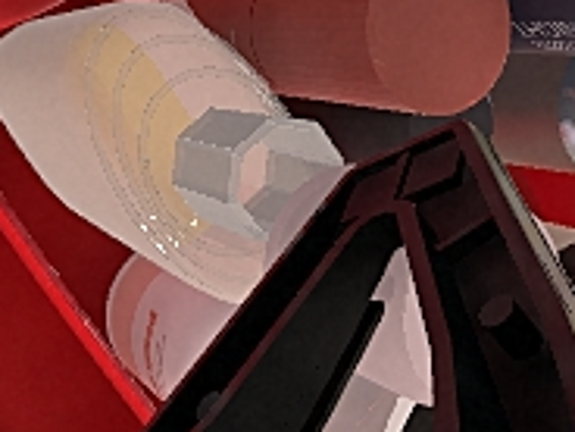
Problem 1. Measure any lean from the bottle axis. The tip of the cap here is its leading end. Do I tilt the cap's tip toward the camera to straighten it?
No.
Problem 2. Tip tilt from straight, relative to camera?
4.1° toward the camera.
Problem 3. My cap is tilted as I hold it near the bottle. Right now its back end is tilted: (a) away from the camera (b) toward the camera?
a
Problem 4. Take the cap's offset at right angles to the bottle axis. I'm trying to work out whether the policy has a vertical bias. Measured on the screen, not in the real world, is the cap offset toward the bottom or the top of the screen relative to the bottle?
Bottom
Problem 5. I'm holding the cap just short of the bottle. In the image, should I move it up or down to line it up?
up
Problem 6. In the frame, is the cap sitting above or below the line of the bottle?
Below
